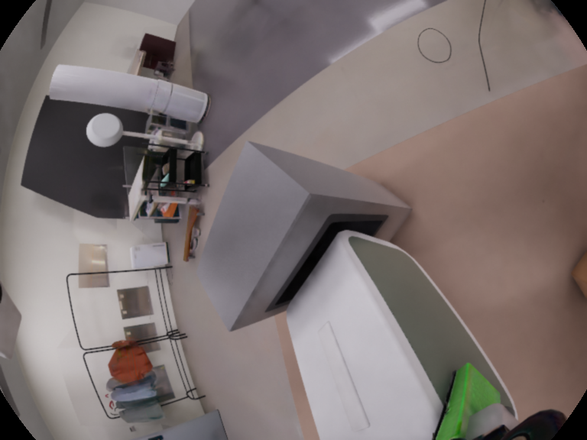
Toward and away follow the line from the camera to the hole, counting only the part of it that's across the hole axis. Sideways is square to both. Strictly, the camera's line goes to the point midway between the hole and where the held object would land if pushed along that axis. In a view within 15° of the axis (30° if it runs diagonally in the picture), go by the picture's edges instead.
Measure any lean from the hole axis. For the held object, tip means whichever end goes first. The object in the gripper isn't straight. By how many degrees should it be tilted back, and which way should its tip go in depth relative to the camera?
25°, tip toward the camera
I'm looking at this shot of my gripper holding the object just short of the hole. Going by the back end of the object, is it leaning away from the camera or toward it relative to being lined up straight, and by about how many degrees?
Toward the camera, 25°
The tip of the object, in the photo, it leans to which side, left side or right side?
right
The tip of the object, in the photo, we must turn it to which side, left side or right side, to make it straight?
left
